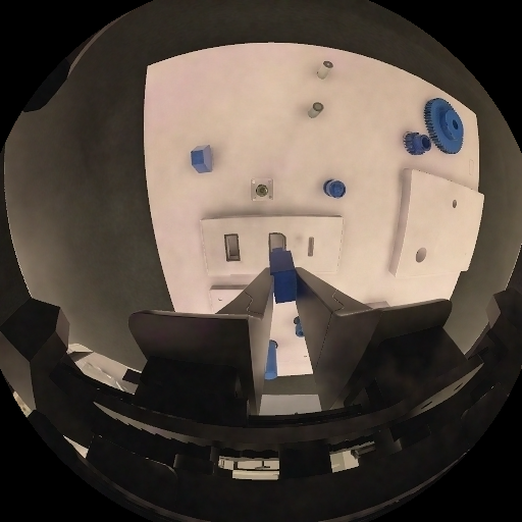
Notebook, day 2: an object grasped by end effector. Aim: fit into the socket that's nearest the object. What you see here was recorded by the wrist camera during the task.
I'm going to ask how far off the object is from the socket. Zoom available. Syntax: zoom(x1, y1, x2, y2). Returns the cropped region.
zoom(210, 180, 320, 290)
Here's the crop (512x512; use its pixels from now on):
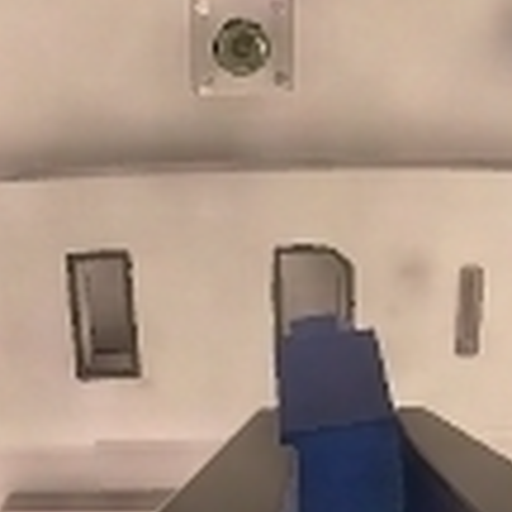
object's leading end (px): (329, 370)
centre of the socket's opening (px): (313, 309)
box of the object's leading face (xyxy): [289, 312, 363, 425]
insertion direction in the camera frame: [0.02, -0.41, 0.91]
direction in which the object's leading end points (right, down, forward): [0.00, -0.55, 0.84]
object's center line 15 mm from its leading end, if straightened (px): (338, 423)
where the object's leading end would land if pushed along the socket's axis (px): (311, 275)

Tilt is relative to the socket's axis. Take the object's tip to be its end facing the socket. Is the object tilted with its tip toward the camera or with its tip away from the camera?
It's tilted 9° with its tip toward the camera.

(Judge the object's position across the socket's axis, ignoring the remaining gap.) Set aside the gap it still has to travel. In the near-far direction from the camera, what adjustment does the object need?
Move it farther from the camera.

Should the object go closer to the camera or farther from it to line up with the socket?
Farther

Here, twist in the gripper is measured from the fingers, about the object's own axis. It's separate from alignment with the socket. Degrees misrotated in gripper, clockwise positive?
-9°

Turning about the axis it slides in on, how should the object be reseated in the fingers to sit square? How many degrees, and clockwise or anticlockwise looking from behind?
9 degrees clockwise

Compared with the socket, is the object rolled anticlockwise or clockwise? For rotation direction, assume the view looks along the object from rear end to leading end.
anticlockwise
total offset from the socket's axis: 6.1 mm
